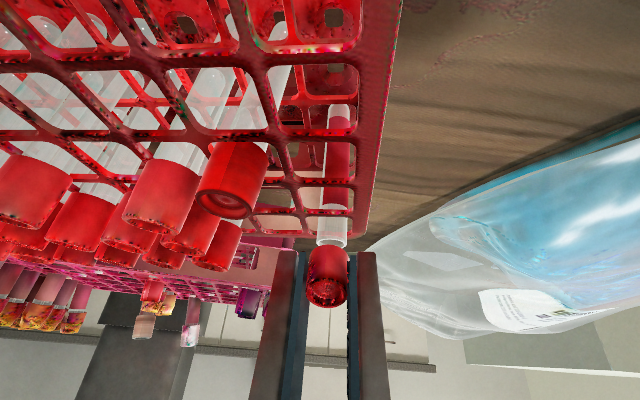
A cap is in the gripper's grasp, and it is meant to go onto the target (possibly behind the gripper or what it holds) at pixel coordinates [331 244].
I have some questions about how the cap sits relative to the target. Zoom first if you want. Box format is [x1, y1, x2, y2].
[280, 220, 390, 330]
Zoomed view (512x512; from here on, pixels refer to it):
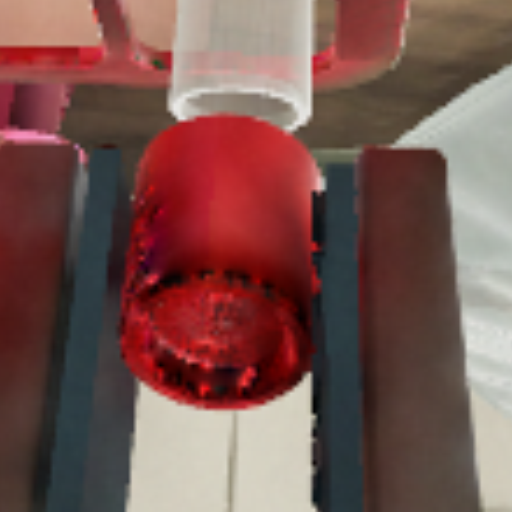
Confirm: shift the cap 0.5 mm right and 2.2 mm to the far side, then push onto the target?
Not yet. That move goes the wrong way. Tilt the cap's rear end 28 degrees to the far side, pivoting on its leading end. Move the cap 0.5 mm right and 2.2 mm to the near side. Then push it straight on.
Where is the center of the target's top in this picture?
(239, 113)
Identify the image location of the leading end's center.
(228, 180)
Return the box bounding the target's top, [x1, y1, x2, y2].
[168, 85, 311, 138]
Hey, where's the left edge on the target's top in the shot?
(167, 108)
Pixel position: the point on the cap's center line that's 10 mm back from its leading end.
(221, 278)
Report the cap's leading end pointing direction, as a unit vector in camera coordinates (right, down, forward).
[0.08, -0.53, 0.85]
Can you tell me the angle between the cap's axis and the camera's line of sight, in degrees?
44
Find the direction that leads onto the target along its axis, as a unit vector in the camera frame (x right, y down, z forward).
[0.07, -0.87, 0.50]
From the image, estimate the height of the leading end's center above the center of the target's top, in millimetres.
4.9
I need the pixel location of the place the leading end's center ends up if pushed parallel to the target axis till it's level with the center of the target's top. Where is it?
(232, 122)
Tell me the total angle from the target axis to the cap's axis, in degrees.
28
